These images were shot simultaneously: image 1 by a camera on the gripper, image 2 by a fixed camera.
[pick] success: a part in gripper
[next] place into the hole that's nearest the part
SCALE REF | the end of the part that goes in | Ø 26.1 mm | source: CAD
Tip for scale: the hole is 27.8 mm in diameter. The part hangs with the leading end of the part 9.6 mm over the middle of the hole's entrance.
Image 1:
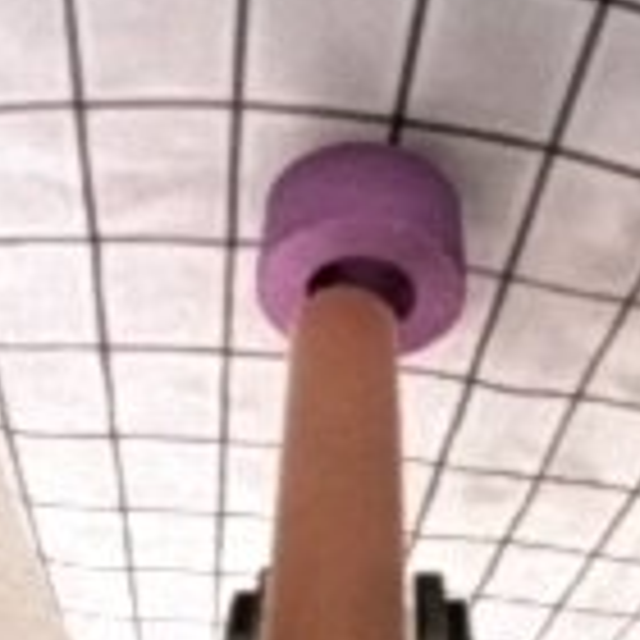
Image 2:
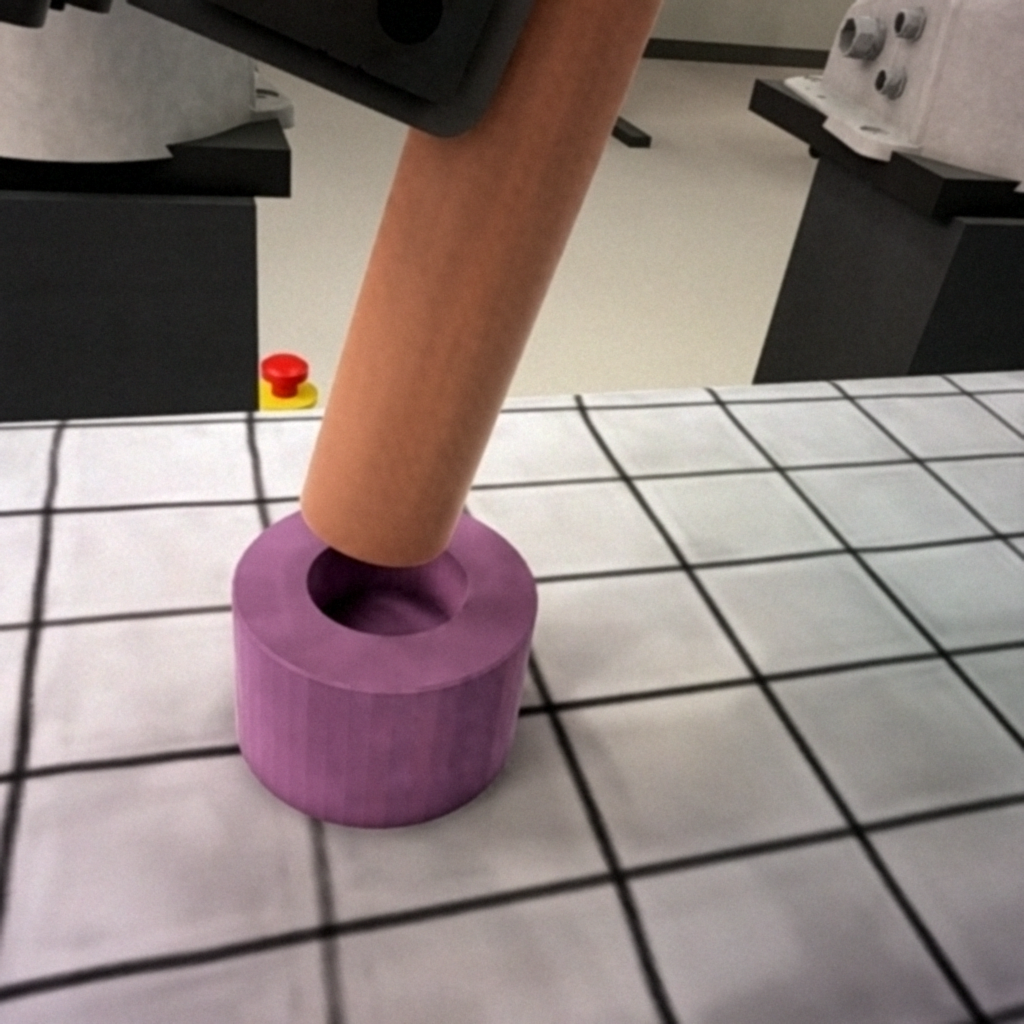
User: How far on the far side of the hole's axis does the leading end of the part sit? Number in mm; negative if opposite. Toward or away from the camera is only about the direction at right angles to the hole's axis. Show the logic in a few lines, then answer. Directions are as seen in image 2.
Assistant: Image 2: leading end at (373, 524), hole at (388, 580)
Image 1: leading end at (343, 326), hole at (360, 295)
Let g be the gap along the axis, d the offset away from image 2's camera, and s the offset to the right in image 2
s ≈ -3.2 mm
In image 2 it looks 9.3 mm out along the axis: 0.77 g + 0.63 d + 0.01 s = 9.3
In image 1 it looks -3.9 mm across the axis (right is positive): -0.94 d + 0.33 s = -3.9
Solving: g = 9.6 mm, d = 3.0 mm
So: 3.0
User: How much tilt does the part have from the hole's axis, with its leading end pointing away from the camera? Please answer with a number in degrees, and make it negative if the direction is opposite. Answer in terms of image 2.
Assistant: -4
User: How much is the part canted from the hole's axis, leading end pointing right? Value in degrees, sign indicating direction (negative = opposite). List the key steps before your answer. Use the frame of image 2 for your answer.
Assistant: Leading end at (373, 524)
50 mm back along its center line: (468, 246)
If it were straight, that would be at (391, 237)
The difference has a component of 77.4 px right
At about 7.04 px/mm, that's 77.4 / 7.04 = 11.0 mm
Its rear end leans asin(11.0 / 50) = 13° that way, so its leading end points left
So: -13
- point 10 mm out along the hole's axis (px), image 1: (360, 322)
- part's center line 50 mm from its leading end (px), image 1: (339, 450)
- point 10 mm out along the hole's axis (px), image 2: (392, 534)
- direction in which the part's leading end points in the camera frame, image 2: [-0.34, 0.81, 0.47]
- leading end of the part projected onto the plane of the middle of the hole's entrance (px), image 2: (370, 568)
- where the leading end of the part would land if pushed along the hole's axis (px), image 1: (345, 300)
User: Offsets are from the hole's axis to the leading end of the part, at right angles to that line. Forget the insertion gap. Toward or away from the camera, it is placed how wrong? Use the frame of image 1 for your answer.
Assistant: Too far away from the camera
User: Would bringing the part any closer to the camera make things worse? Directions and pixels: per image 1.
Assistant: No
